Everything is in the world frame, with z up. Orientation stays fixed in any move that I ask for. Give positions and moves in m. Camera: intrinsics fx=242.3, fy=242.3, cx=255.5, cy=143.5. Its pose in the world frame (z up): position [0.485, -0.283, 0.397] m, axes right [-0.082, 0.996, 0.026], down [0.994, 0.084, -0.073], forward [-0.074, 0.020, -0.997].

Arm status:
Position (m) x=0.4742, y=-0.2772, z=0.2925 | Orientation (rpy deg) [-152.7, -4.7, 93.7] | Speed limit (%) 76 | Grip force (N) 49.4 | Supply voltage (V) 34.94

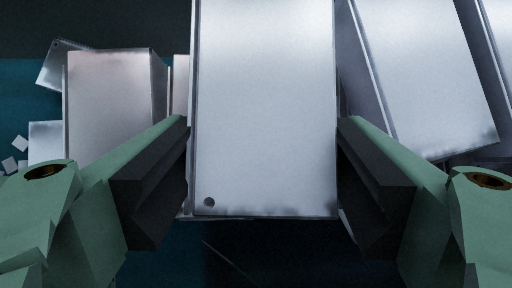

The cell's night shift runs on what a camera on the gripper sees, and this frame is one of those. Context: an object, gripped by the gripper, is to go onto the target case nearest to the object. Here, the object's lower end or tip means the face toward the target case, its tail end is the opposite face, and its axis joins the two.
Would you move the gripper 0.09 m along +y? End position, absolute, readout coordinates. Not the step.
x=0.4742, y=-0.1872, z=0.2925

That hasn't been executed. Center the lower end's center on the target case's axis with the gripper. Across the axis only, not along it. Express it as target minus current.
x=-0.0066, y=0.0236, z=0.0000
